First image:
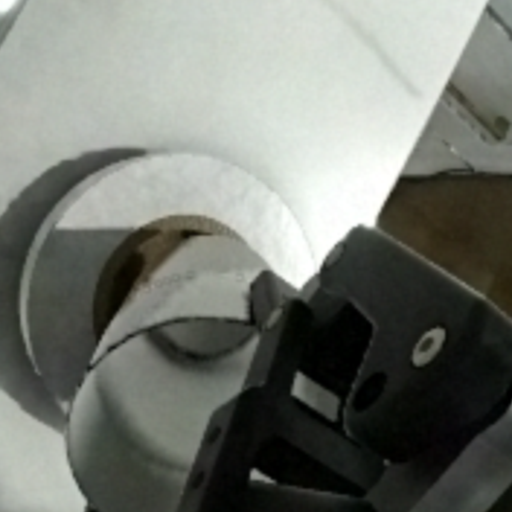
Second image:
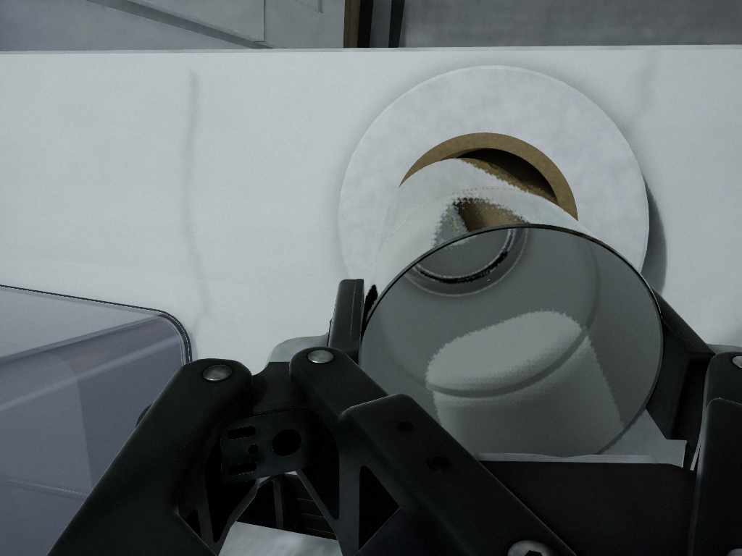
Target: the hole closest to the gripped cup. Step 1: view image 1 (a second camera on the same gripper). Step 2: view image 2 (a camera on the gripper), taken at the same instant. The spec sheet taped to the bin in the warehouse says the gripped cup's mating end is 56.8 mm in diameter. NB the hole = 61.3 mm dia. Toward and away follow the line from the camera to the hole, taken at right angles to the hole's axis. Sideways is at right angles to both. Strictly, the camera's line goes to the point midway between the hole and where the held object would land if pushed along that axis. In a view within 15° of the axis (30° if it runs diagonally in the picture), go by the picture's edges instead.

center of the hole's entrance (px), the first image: (184, 309)
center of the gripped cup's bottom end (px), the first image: (207, 302)
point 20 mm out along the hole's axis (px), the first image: (203, 318)
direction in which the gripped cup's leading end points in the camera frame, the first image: [-0.03, -0.26, 0.96]
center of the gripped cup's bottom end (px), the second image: (455, 226)
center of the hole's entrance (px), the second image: (478, 228)
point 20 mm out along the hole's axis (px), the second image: (466, 234)
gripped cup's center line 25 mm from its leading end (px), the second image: (464, 250)
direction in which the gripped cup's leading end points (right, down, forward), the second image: [0.00, -0.39, 0.92]
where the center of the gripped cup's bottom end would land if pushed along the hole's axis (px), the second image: (463, 223)
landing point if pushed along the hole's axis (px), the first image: (194, 297)
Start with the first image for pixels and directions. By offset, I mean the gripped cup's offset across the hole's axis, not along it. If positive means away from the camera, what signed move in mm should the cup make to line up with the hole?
-2.1 mm
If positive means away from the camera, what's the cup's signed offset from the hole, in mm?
+2.1 mm
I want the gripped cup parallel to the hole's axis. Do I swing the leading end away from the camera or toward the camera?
toward
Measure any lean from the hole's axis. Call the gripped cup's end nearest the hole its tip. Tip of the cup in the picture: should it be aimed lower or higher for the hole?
lower
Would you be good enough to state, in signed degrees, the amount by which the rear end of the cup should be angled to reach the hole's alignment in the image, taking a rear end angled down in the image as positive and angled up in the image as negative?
-20°
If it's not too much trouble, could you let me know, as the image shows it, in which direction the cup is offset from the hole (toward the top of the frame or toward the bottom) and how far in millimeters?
Toward the top of the frame, 5.8 mm
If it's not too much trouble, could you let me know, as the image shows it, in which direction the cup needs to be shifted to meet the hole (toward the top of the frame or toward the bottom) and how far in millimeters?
Toward the bottom of the frame, 5.8 mm
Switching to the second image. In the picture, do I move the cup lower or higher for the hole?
Move it lower in the picture.
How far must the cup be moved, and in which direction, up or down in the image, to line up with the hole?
1.5 mm down
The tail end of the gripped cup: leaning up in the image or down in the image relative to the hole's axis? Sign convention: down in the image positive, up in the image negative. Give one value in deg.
12
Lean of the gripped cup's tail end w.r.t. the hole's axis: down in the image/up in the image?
down
